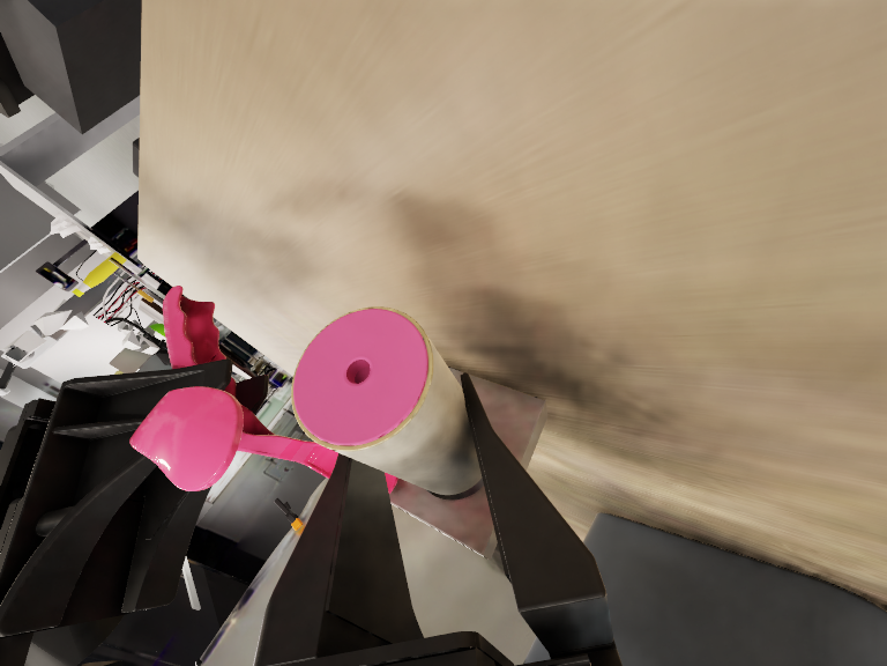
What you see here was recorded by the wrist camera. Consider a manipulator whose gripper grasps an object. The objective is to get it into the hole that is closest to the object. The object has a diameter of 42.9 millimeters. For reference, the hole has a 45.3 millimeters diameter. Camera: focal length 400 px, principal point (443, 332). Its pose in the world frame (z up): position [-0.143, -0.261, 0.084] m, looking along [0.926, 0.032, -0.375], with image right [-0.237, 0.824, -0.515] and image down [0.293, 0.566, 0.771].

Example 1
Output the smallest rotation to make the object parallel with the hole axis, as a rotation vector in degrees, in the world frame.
[3, -5, 3]

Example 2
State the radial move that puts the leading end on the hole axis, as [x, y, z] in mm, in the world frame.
[2.7, -4.2, -1.5]

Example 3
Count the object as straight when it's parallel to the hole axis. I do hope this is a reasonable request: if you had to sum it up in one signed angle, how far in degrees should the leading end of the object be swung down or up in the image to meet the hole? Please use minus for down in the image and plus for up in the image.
-6°

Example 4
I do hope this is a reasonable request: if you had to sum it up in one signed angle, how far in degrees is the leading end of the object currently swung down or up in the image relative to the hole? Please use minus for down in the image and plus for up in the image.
+6°

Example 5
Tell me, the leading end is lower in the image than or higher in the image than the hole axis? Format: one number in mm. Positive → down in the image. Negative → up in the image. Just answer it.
4.0

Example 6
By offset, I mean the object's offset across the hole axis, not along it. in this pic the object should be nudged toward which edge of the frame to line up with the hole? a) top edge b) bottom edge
a

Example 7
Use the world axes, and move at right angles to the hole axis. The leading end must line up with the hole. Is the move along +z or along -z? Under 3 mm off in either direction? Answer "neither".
neither
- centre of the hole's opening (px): (453, 456)
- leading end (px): (449, 448)
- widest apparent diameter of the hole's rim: 85 px
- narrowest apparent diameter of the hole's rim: 79 px
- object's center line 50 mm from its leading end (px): (416, 420)
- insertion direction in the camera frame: [0.25, 0.55, 0.79]
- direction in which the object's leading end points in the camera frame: [0.27, 0.46, 0.85]
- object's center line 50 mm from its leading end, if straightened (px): (418, 406)
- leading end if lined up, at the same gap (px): (442, 440)
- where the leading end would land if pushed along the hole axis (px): (459, 462)
